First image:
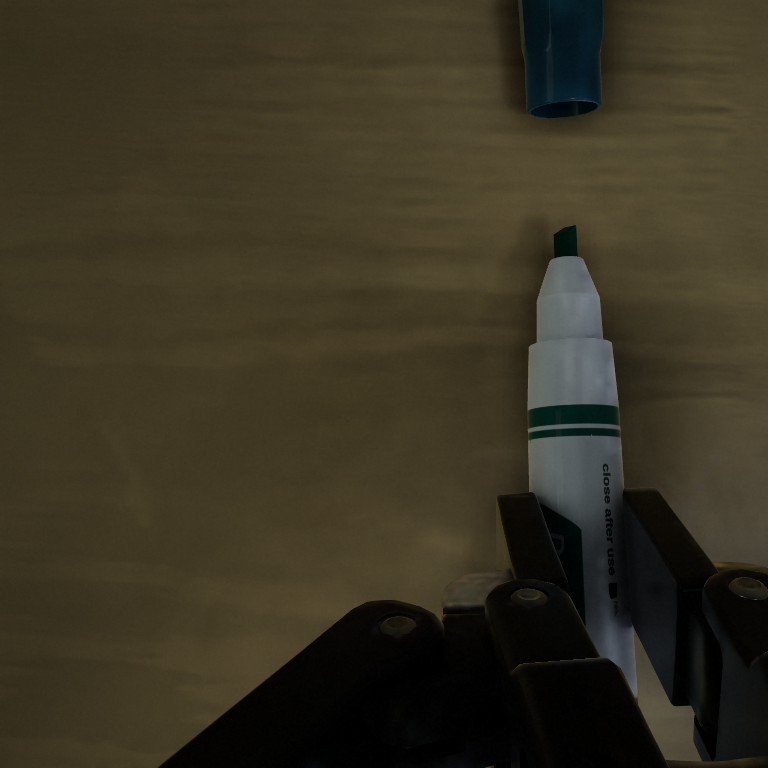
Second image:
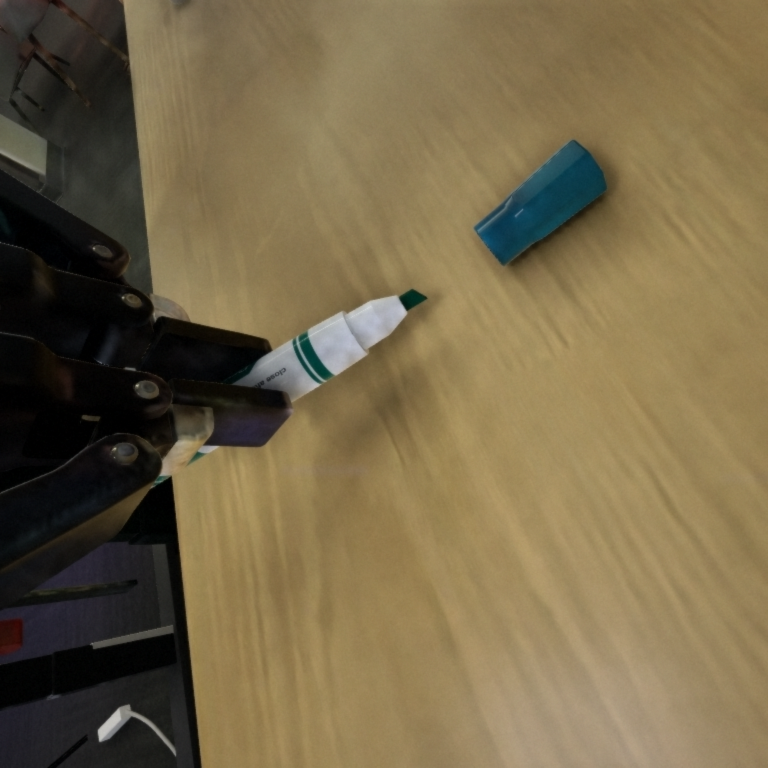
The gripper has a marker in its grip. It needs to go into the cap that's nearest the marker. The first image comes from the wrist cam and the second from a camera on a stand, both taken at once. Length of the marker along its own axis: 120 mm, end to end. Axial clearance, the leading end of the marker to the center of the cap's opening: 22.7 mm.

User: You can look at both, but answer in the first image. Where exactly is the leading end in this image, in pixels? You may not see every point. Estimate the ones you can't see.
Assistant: (566, 224)
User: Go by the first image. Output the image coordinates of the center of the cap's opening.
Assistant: (564, 109)
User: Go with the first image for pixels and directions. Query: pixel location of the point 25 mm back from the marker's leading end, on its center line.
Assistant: (572, 349)
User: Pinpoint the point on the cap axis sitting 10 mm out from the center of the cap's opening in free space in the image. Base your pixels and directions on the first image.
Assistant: (566, 160)
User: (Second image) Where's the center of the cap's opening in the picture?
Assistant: (488, 247)
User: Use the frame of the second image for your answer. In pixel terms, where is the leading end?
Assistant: (424, 293)
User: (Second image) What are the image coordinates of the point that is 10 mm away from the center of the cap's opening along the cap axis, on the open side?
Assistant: (460, 270)
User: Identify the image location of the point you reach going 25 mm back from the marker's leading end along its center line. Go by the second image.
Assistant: (356, 335)
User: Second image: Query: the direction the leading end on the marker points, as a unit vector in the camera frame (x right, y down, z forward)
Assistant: [0.85, -0.49, -0.17]
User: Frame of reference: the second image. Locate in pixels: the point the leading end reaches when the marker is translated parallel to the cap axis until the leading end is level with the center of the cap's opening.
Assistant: (485, 243)
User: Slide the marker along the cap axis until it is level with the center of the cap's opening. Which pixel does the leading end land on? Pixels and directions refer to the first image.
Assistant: (562, 107)
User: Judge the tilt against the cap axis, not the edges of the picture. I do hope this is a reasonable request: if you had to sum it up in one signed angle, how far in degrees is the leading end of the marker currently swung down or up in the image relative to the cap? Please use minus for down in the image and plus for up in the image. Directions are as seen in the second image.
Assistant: -9°
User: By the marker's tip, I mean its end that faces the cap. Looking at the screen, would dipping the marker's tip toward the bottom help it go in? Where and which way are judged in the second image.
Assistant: No
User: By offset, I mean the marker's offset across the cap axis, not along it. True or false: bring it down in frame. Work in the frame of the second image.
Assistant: True
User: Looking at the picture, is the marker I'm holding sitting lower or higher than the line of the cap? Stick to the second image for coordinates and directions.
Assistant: higher
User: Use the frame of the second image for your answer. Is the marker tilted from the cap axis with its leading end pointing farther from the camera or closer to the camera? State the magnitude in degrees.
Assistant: 8° farther
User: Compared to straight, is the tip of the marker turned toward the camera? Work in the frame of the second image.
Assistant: No
